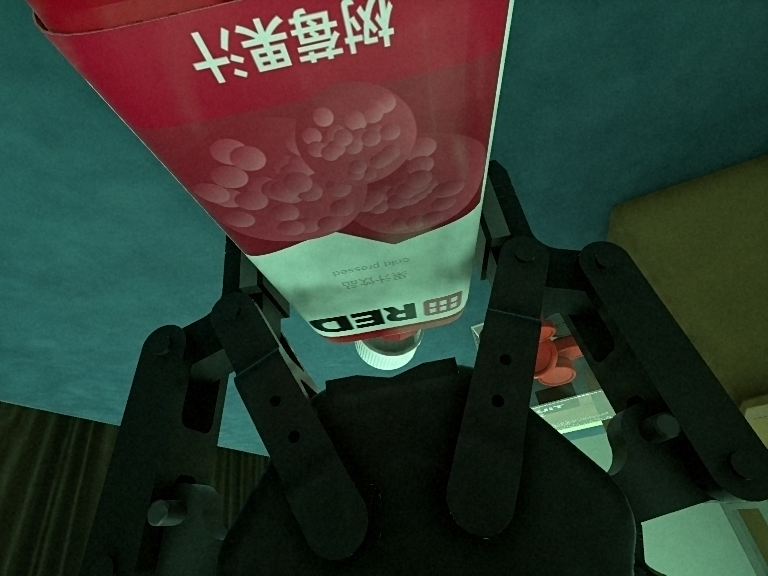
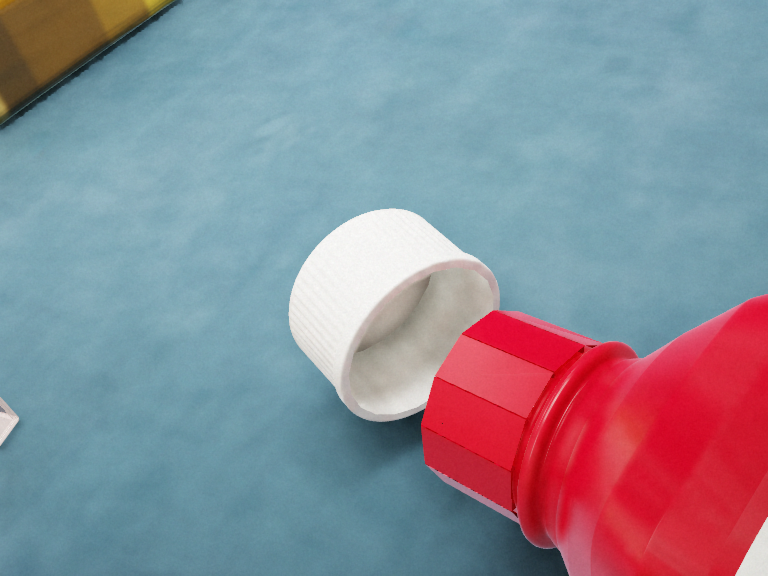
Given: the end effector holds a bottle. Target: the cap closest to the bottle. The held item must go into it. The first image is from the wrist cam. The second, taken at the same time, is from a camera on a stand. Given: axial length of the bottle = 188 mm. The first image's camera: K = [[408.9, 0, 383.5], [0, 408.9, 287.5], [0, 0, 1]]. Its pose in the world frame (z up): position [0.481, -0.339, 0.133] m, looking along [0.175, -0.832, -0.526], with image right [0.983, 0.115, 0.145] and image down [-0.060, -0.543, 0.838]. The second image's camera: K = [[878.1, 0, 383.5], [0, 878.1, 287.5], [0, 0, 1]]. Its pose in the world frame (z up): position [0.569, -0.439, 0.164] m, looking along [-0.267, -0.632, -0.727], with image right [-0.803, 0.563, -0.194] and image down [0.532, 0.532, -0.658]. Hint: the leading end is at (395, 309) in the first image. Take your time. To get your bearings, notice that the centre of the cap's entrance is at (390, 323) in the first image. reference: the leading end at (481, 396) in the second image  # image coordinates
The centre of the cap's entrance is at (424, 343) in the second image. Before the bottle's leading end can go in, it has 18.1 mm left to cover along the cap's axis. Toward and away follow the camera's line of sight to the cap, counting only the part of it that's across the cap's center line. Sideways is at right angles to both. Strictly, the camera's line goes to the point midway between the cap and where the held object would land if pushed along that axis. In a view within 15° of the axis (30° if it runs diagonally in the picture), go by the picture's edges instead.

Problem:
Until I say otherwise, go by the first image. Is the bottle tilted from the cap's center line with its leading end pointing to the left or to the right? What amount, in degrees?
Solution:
Right, 11°
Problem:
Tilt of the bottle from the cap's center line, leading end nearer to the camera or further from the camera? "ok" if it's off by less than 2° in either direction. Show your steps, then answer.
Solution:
Leading end at (395, 309)
50 mm back along its center line: (382, 265)
If it were straight, that would be at (412, 249)
The difference has a component of 20.6 px nearer to the camera
At about 1.93 px/mm, that's 20.6 / 1.93 = 10.7 mm
Its back end leans asin(10.7 / 50) = 12° that way, so its leading end points further from the camera
=> Further
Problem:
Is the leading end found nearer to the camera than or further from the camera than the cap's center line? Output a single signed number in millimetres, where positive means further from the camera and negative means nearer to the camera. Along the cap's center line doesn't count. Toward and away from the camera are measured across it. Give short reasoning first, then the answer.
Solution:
The first image: leading end at (395, 309), cap at (390, 323)
The second image: leading end at (481, 396), cap at (424, 343)
Let g be the gap along the axis, d the offset away from the first image's camera, and s the offset to the right in the first image
s ≈ 0.7 mm
In the first image it looks 7.5 mm out along the axis: 0.49 g + 0.87 d = 7.5
In the second image it looks 14.0 mm out along the axis: 0.82 g + 0.43 d - 0.38 s = 14.0
Solving: g = 18.3 mm, d = -1.7 mm
=> -1.7
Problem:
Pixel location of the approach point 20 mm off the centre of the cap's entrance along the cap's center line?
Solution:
(395, 305)
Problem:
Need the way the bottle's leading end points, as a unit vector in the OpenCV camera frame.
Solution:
[0.13, 0.40, 0.91]
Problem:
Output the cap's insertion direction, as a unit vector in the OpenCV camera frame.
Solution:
[-0.12, 0.54, 0.83]
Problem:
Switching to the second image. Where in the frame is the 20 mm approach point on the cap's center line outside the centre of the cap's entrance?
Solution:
(490, 407)
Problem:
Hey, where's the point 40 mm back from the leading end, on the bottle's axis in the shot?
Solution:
(690, 492)
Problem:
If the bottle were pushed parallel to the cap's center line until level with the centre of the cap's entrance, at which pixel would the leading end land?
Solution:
(422, 339)
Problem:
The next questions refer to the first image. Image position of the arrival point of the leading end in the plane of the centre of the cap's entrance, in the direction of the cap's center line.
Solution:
(390, 326)
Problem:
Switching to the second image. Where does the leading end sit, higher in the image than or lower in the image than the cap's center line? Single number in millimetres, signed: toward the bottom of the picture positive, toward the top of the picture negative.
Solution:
-0.4
